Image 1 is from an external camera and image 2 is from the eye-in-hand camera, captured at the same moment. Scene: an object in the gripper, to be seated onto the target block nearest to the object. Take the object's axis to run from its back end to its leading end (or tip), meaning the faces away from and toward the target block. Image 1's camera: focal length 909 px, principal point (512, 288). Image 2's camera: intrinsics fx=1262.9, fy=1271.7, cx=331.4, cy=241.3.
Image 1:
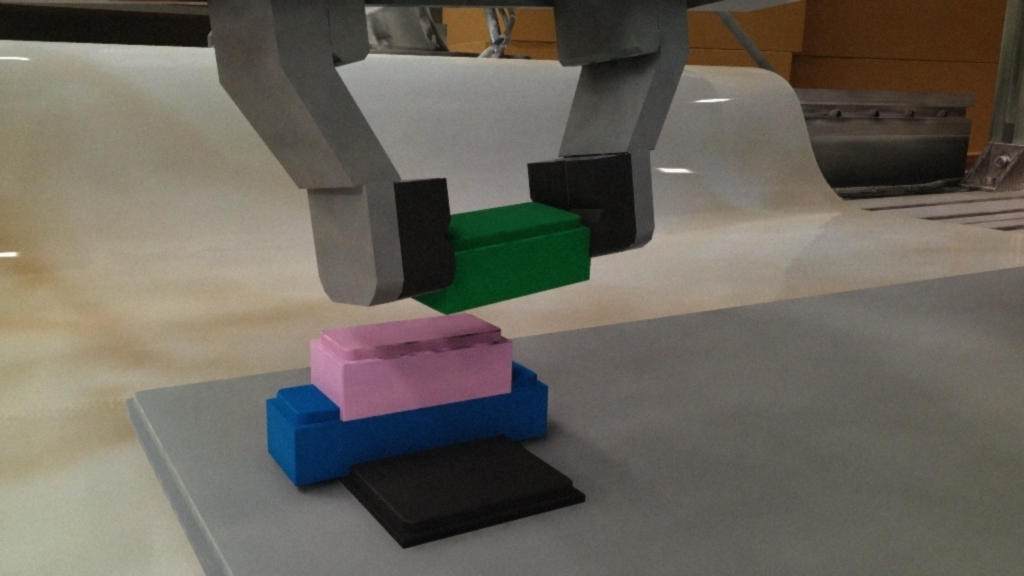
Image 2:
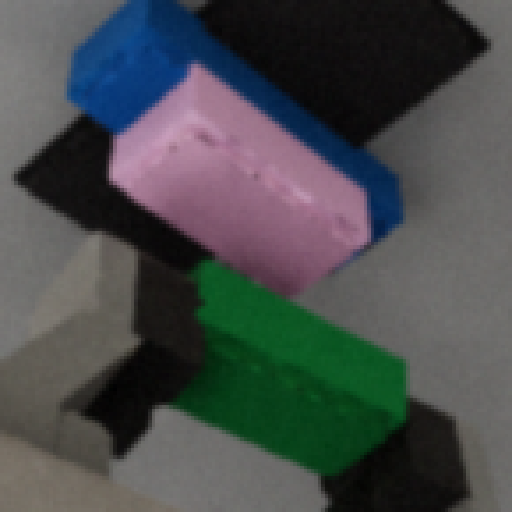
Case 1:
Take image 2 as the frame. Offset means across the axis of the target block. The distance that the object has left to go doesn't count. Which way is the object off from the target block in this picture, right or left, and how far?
Right, 3.9 mm
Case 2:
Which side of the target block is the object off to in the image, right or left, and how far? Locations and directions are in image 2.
Right, 3.9 mm
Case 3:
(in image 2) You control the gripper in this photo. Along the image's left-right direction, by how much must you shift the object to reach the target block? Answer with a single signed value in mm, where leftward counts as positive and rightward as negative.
+3.9 mm
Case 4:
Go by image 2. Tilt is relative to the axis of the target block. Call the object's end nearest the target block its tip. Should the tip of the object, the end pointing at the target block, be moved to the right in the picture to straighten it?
No
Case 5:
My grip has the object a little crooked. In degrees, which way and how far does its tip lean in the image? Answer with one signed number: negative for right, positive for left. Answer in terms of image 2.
-5°
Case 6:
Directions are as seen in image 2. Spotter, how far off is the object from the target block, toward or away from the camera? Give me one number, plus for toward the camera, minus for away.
-13.4 mm
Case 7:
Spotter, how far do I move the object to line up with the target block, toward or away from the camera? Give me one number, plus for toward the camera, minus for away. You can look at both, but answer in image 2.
+13.4 mm
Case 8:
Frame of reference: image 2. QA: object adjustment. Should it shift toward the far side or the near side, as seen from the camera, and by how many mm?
Near side, 13.4 mm
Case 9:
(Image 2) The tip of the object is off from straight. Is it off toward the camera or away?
toward
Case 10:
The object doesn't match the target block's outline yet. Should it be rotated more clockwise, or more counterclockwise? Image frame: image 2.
It should be rotated more clockwise.
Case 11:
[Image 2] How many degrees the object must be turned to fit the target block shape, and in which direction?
10° clockwise
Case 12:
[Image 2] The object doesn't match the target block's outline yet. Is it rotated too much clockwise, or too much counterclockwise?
It's rotated too much counterclockwise.
